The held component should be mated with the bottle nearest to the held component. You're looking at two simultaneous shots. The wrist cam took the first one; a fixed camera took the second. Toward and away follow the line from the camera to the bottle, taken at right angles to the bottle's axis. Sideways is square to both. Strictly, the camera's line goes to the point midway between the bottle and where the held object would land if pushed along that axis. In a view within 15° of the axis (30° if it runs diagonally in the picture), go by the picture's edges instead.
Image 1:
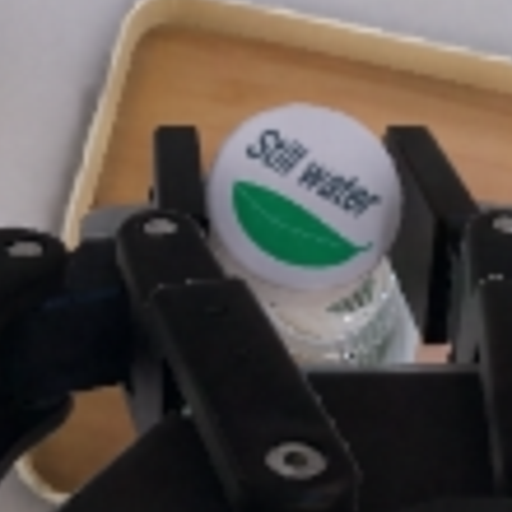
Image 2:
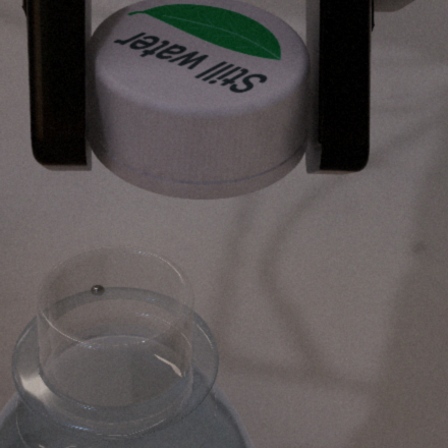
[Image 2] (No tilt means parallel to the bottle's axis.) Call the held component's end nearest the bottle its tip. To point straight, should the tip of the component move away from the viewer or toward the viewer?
away
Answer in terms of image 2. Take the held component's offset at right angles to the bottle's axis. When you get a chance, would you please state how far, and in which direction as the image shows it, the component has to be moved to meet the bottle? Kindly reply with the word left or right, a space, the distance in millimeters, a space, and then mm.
left 13 mm
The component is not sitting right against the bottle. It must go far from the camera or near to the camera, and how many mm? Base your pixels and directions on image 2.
Near to the camera, by 1 mm.
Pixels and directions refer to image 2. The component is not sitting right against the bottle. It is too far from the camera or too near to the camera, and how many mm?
Too far from the camera, by 1 mm.
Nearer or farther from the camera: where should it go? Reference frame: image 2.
nearer
